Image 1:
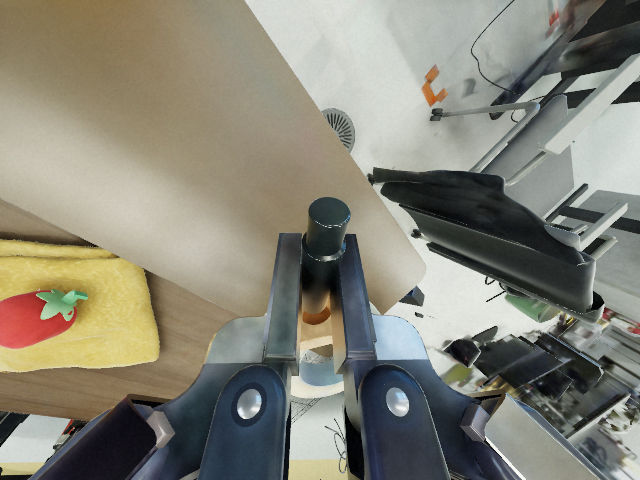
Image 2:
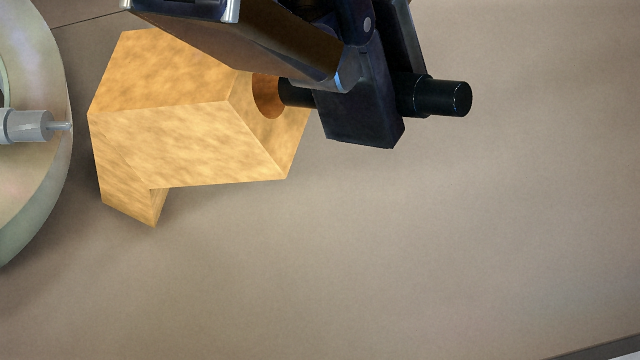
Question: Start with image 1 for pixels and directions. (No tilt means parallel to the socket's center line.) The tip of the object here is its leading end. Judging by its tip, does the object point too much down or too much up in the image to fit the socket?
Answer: down
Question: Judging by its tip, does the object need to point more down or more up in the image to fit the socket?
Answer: up
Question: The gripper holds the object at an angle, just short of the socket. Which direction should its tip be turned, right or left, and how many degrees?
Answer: Right, 7 degrees
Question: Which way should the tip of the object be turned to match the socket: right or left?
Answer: Right
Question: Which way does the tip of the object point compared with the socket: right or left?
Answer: Left
